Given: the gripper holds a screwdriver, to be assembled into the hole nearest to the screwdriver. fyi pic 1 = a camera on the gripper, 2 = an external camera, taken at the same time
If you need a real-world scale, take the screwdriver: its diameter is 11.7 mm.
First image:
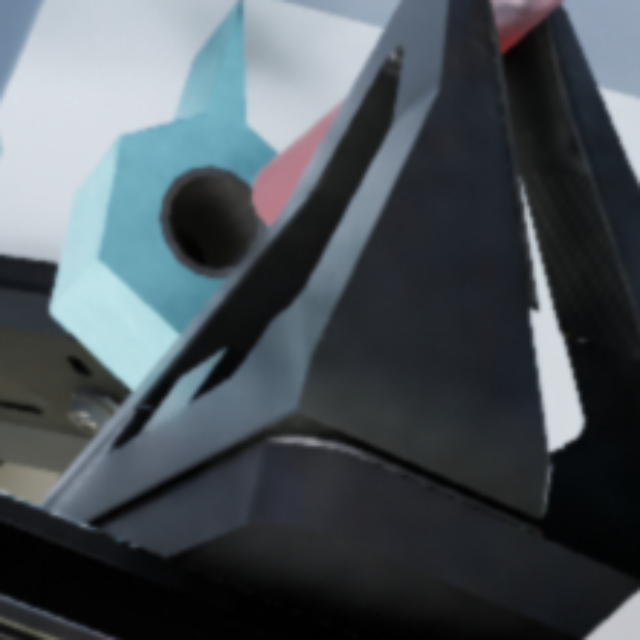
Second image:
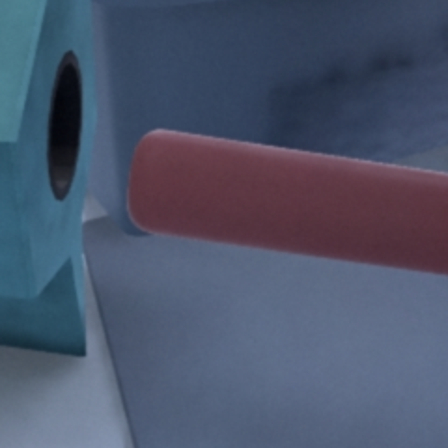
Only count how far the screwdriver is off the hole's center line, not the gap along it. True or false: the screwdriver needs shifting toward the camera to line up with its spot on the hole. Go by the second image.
False
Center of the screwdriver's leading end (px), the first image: (278, 203)
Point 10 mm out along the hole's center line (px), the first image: (236, 199)
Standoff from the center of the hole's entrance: 0.0093 m
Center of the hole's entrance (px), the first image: (214, 221)
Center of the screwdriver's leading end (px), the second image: (132, 177)

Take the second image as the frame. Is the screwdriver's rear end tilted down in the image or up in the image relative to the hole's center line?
Down

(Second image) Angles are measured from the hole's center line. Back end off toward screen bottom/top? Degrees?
Toward screen bottom, 4°

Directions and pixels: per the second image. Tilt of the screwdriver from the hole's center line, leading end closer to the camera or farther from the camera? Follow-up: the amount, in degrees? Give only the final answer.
1 deg farther

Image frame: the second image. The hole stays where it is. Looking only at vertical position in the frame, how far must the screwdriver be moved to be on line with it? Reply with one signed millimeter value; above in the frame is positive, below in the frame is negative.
+5.6 mm

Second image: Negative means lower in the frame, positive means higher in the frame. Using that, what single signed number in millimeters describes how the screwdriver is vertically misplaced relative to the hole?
-5.6 mm
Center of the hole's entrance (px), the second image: (66, 125)
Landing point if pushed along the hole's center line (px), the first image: (256, 223)
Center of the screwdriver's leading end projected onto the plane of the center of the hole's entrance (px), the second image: (53, 170)
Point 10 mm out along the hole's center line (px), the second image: (145, 130)
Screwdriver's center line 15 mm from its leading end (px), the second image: (266, 198)
